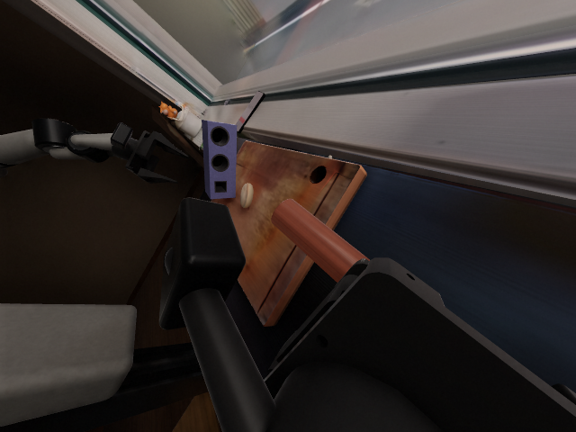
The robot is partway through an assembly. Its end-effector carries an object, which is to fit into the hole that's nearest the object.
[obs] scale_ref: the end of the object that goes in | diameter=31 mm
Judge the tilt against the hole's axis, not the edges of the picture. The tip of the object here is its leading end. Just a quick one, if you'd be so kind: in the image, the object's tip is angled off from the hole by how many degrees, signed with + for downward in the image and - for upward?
-19°
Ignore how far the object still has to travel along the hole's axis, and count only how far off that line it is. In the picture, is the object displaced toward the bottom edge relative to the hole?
No
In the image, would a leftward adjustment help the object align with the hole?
No
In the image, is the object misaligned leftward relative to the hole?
Yes
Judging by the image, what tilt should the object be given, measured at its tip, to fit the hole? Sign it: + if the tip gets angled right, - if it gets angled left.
15°
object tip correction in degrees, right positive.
15
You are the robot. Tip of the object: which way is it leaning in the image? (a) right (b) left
b
